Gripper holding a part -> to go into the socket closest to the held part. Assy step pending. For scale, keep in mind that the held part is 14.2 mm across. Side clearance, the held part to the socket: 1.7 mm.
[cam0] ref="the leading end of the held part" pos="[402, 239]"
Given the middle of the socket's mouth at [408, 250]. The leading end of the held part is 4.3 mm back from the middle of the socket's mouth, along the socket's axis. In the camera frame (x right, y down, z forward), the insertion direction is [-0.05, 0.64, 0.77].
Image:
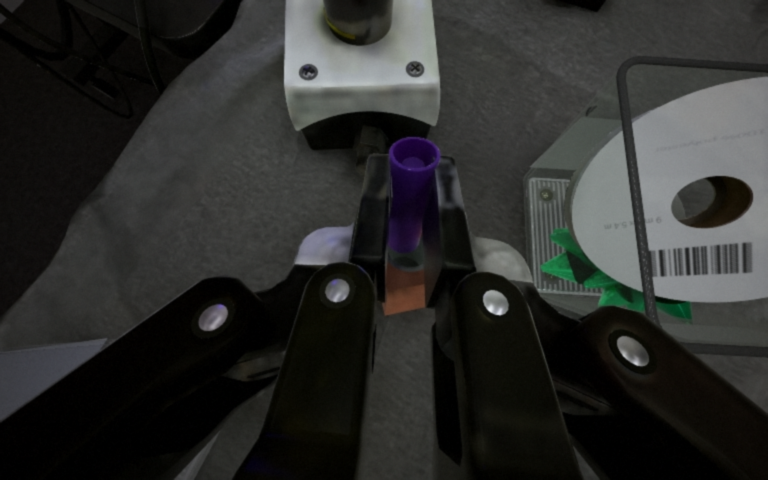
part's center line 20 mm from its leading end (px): [406, 210]
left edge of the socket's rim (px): [388, 246]
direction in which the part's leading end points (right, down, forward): [0.00, 0.51, 0.86]
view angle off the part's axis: 31°
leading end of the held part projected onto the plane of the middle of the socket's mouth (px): [401, 245]
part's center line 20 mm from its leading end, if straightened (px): [408, 203]
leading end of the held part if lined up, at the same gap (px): [409, 244]
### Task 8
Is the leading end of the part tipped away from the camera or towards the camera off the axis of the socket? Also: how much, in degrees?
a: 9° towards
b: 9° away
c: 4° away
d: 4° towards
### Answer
b
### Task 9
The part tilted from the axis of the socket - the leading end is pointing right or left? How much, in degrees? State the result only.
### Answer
1° right
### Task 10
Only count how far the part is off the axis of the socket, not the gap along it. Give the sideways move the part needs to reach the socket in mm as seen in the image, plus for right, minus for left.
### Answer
+3 mm
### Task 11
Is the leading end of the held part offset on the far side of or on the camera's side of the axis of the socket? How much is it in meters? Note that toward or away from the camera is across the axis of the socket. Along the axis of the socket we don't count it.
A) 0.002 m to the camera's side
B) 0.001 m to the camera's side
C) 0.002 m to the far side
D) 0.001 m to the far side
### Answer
C
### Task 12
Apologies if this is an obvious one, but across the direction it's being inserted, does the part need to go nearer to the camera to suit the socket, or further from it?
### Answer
nearer
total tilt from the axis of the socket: 9°
